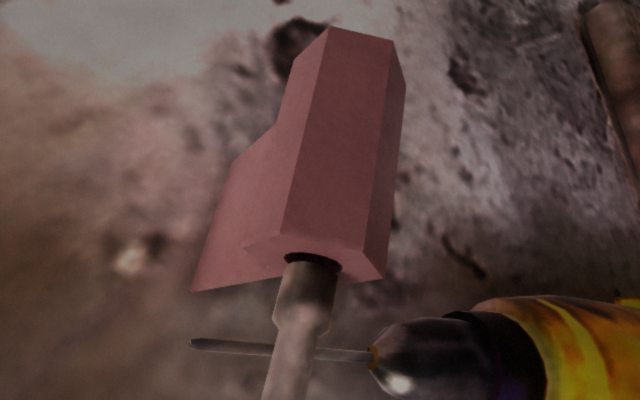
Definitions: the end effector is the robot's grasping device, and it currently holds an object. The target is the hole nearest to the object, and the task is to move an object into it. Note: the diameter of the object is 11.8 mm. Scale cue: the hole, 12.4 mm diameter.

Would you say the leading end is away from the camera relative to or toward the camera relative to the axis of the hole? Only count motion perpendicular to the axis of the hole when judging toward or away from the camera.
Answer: Away
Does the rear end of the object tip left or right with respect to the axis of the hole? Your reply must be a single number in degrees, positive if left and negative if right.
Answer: 1
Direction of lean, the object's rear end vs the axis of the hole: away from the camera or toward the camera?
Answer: Toward
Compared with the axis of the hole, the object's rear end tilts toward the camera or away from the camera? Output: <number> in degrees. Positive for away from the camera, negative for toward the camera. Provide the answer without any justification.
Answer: -9
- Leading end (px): [311, 274]
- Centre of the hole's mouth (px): [313, 263]
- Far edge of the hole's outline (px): [311, 271]
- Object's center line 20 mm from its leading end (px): [290, 369]
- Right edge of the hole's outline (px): [342, 269]
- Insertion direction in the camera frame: [0.18, -0.88, 0.44]
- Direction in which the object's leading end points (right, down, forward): [0.19, -0.80, 0.57]
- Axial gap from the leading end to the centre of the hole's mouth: 1.1 mm
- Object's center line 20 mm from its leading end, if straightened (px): [292, 372]
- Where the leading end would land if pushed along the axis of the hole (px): [312, 269]
